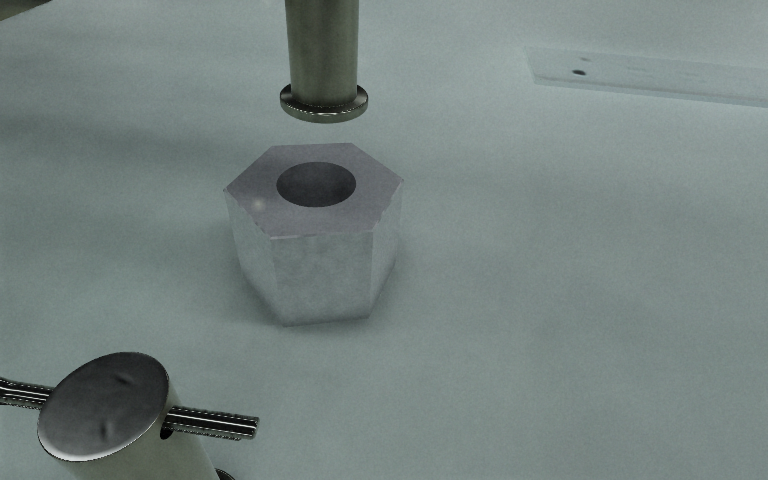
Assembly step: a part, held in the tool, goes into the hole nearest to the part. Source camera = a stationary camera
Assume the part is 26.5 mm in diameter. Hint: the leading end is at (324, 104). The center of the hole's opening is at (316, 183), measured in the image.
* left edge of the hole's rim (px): (276, 184)
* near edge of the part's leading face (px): (326, 124)
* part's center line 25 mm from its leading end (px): (322, 16)
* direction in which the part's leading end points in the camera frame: [-0.07, 0.75, 0.66]
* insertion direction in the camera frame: [-0.06, 0.74, 0.67]
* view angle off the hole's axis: 55°
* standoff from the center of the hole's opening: 30.6 mm
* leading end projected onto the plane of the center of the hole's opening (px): (327, 186)

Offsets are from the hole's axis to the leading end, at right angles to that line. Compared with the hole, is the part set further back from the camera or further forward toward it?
Further forward

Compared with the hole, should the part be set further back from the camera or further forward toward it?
Further back
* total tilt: 1°
